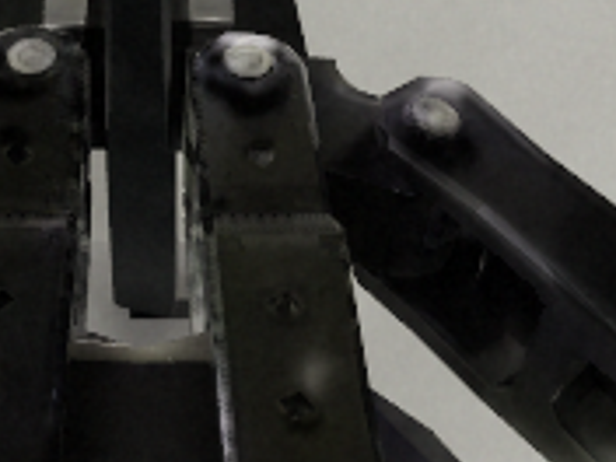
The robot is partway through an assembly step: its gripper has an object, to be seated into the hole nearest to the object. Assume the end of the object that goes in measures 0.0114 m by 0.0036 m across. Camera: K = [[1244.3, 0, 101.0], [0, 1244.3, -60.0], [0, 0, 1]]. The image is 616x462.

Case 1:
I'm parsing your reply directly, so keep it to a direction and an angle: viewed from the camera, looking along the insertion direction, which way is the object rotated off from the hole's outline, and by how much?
clockwise 12°
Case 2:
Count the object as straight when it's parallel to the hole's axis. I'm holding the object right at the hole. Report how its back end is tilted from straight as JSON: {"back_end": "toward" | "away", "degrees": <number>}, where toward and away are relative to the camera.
{"back_end": "toward", "degrees": 10}
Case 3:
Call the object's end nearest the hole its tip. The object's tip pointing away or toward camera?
away
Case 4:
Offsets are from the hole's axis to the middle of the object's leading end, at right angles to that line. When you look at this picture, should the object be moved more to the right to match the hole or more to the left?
right
